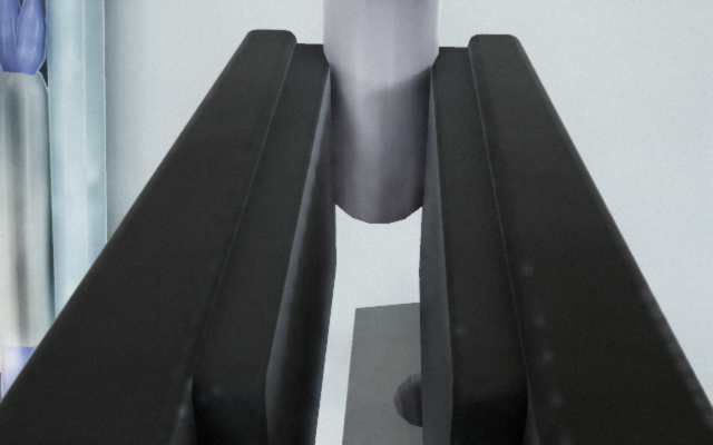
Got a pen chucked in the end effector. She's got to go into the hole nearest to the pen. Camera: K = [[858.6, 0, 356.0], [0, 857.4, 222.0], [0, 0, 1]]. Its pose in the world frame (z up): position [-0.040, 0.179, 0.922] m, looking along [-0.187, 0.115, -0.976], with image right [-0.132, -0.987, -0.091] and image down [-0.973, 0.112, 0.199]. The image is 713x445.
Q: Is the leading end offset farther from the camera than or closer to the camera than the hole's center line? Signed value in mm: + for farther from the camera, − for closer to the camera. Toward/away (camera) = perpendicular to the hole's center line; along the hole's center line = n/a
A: -6
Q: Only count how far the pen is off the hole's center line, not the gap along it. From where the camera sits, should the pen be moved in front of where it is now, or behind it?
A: behind
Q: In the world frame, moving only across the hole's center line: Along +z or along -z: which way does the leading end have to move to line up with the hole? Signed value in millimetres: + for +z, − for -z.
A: -6
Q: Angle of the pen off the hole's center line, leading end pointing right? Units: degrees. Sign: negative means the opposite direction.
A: -8
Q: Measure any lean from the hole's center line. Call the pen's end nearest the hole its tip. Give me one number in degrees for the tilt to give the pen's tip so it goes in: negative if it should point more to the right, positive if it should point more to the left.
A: -8°
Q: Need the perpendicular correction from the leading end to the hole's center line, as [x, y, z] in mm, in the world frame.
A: [2.1, -2.4, -6.3]
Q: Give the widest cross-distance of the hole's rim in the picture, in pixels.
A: 92
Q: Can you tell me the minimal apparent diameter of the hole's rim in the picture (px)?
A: 61
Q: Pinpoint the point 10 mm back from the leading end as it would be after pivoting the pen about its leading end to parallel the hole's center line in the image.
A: x=362, y=93
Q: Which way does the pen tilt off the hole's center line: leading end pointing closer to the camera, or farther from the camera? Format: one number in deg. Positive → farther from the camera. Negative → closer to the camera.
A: 10
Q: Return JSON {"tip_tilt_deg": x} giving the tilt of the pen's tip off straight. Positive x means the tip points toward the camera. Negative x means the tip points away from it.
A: {"tip_tilt_deg": -10}
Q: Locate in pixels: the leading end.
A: x=379, y=199
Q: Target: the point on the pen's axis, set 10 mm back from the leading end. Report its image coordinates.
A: x=380, y=101
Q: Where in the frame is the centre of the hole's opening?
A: x=439, y=396
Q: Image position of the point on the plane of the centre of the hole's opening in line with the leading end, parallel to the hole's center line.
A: x=418, y=441
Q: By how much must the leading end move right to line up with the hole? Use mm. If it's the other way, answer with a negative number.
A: 3
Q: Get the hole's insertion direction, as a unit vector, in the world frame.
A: [-0.95, 0.00, -0.31]
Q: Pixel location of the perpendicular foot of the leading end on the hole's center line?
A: x=406, y=163
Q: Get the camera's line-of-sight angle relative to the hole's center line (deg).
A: 49
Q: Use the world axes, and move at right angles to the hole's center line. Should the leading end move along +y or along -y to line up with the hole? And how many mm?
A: 2 mm -y
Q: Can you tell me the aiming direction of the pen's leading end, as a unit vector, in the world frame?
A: [-0.88, 0.15, -0.45]
